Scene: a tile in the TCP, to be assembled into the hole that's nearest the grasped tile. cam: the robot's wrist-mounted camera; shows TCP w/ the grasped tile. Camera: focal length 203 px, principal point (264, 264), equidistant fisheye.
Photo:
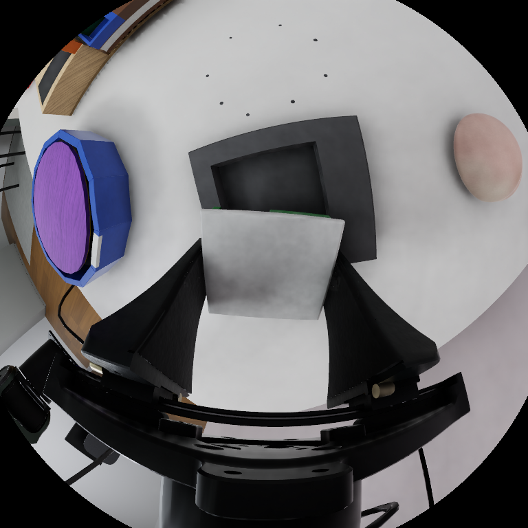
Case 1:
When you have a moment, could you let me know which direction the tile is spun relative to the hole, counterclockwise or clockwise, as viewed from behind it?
Clockwise

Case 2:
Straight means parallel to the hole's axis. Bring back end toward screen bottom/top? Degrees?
Toward screen top, 7°

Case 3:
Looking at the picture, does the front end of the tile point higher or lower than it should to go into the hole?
higher

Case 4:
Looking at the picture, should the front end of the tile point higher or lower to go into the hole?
lower

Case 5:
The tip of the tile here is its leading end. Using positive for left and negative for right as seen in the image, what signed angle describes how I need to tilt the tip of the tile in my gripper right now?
-7°

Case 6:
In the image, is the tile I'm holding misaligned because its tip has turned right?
No

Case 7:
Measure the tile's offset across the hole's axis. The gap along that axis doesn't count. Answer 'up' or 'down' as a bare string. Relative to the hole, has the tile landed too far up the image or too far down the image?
down

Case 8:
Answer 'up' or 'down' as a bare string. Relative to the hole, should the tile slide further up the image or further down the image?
up

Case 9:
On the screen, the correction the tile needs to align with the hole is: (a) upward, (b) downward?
(a) upward
